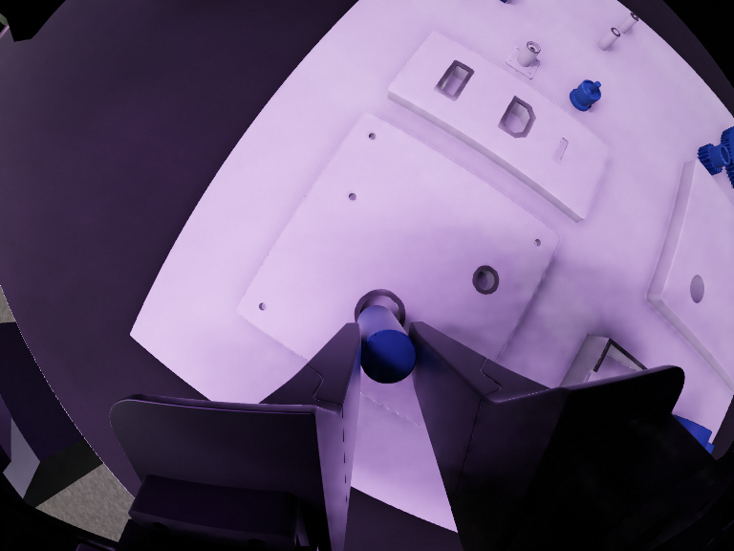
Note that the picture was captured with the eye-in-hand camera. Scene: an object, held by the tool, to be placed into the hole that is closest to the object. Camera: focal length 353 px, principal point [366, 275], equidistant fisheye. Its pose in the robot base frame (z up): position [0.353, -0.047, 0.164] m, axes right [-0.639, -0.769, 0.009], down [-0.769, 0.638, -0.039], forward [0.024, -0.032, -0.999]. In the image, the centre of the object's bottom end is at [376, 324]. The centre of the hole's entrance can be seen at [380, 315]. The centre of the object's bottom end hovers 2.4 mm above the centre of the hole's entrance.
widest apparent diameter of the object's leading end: 39 px
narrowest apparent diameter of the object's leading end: 37 px
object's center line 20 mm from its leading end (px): [380, 334]
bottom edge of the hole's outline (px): [380, 336]
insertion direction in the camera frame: [-0.01, 0.04, 1.00]
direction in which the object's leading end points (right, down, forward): [-0.05, -0.05, 1.00]
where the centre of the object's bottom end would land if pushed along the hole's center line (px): [376, 323]
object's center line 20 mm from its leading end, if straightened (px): [378, 329]
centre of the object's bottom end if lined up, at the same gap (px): [380, 316]

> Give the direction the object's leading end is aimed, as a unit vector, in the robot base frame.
[0.09, -0.03, -0.99]

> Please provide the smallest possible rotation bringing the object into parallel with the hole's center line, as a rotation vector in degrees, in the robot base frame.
[2, 5, 0]

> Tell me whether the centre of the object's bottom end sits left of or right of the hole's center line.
left

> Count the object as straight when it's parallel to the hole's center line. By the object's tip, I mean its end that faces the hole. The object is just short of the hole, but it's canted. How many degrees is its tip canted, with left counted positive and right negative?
+2.1°

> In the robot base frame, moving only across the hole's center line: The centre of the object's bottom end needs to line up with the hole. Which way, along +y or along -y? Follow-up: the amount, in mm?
3 mm -y

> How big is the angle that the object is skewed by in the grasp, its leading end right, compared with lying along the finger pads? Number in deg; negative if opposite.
0.8

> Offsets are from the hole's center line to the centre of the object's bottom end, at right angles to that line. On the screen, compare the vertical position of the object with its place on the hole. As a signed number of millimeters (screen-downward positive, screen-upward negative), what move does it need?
-3 mm

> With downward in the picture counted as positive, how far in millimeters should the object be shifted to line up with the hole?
-3 mm

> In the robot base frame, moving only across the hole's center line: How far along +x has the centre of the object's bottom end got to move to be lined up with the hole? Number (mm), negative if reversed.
2

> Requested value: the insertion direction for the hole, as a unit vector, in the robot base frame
[0.00, 0.00, -1.00]
